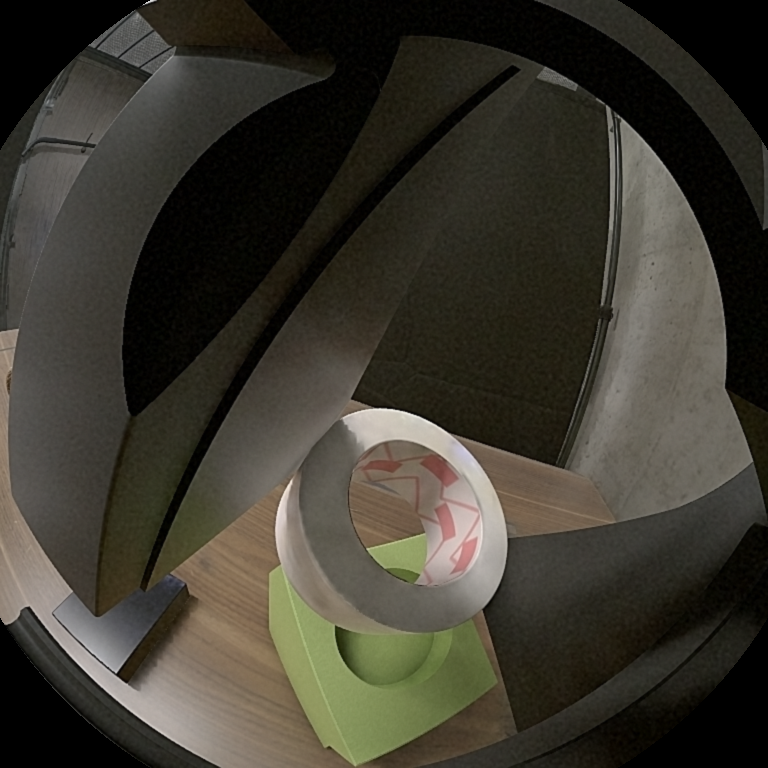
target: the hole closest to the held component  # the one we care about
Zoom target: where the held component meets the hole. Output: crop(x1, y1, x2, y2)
crop(0, 300, 450, 750)
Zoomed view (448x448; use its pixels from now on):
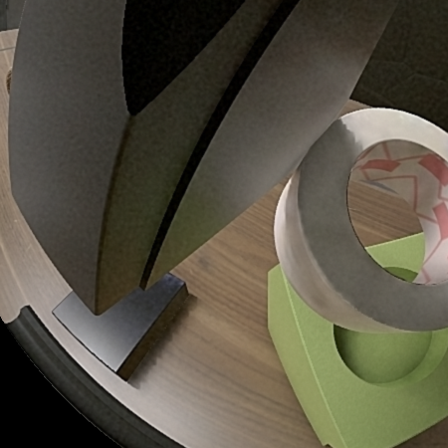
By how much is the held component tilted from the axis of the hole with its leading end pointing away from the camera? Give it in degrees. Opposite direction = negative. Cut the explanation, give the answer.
-1
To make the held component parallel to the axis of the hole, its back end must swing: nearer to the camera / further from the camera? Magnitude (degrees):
nearer, 1°
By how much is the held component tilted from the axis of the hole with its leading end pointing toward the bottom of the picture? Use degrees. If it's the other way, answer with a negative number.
0
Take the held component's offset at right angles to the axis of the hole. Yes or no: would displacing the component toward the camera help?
No
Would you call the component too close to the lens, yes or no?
Yes
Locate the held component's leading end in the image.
[373, 235]
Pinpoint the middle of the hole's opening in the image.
[397, 327]
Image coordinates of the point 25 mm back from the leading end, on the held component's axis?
[415, 210]
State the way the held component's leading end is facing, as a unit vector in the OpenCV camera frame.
[-0.48, 0.64, 0.60]
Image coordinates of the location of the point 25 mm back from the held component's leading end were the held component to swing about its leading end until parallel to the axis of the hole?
[414, 211]
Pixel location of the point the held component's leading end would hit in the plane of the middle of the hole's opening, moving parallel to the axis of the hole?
[322, 263]
